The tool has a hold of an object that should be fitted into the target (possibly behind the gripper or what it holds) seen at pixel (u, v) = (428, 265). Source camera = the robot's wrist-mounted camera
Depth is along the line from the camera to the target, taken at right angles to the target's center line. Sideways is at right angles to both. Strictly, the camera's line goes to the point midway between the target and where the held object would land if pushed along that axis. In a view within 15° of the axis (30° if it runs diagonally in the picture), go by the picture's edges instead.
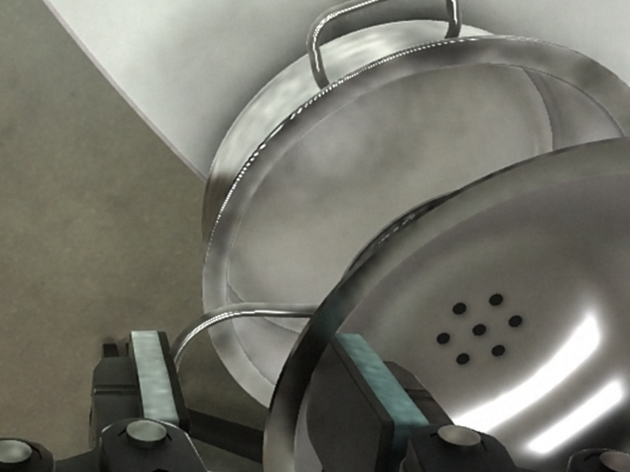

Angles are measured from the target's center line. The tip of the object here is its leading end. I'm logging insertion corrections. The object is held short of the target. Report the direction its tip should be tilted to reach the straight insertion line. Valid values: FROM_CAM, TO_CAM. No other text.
TO_CAM
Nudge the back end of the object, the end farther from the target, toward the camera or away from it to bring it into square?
Away from it
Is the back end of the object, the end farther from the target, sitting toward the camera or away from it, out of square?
Toward the camera
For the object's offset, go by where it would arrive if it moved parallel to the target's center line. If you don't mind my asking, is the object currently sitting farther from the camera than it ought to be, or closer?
farther
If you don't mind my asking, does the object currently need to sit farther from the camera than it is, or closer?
closer
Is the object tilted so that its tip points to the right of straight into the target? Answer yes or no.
no
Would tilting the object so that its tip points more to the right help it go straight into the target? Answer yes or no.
yes
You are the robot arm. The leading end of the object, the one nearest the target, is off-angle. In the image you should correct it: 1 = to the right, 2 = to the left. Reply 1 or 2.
1
